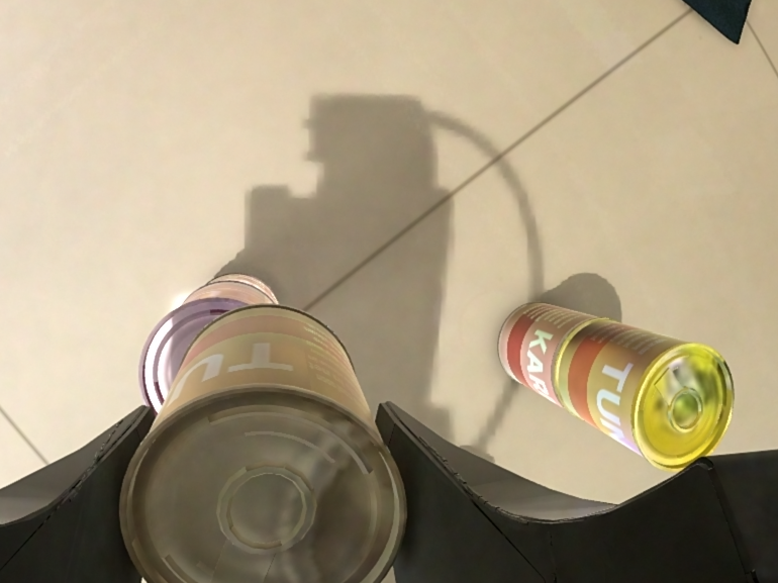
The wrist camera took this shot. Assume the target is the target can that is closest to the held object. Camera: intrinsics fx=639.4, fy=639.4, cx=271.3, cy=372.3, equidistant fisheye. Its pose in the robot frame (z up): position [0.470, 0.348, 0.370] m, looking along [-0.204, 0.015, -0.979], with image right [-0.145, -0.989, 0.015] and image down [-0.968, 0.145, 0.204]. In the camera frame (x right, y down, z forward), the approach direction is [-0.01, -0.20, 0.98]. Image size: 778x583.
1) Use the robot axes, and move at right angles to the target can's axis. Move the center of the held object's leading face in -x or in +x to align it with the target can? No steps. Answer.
+x

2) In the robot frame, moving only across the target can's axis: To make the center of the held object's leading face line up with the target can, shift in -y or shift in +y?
+y

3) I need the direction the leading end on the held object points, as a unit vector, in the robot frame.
[0.09, -0.03, -1.00]

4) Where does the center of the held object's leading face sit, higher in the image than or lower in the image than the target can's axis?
Higher

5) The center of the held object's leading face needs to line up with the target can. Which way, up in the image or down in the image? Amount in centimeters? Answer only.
Down, 0.1 cm

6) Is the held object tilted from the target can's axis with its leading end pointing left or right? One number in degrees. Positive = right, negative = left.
1

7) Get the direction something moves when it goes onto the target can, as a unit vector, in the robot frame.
[0.00, 0.00, -1.00]

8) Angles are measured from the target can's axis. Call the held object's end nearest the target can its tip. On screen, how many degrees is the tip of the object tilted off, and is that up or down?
5°, up

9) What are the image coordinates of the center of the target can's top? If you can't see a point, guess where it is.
[216, 377]

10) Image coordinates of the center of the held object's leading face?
[266, 391]

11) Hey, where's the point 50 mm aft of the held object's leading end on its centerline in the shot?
[265, 463]

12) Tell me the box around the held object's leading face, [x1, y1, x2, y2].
[177, 302, 356, 472]

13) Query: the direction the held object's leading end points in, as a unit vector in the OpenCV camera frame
[0.00, -0.29, 0.96]

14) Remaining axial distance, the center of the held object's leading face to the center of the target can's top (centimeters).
Can't tell exactly from nearly end-on: about 1.3 to 3.6 cm. A side view would help.

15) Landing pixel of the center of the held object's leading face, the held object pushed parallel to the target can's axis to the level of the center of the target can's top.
[266, 375]
